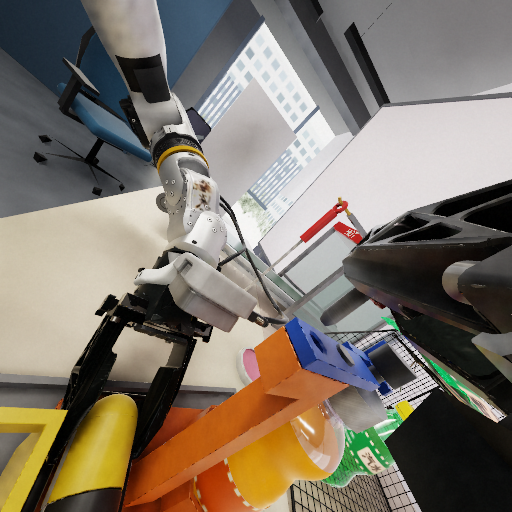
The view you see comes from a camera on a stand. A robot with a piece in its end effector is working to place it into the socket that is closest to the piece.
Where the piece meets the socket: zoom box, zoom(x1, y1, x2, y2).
zoom(290, 280, 400, 390)
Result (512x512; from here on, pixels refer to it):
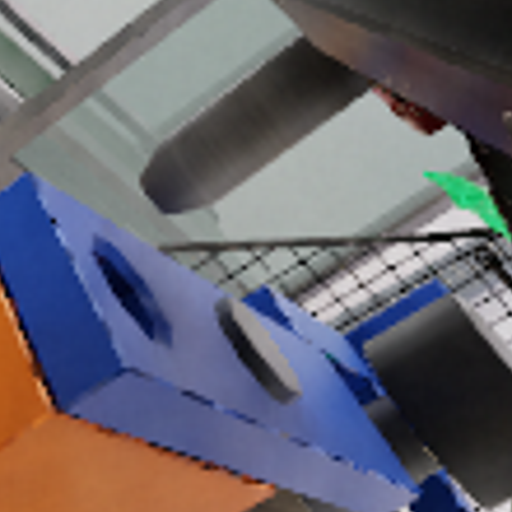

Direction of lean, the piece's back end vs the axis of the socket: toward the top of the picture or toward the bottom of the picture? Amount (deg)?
1 degree up

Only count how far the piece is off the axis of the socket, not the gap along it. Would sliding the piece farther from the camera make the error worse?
Yes

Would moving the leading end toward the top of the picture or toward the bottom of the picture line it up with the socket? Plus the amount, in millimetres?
5 mm down

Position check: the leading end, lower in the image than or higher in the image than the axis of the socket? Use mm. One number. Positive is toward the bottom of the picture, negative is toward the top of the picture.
-5

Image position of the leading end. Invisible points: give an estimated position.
(152, 198)

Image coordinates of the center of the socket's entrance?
(131, 289)

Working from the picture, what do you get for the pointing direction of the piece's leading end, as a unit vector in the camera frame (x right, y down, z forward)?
[-0.71, 0.67, 0.23]

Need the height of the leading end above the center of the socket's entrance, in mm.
5

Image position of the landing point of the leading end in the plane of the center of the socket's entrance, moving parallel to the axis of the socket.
(109, 229)
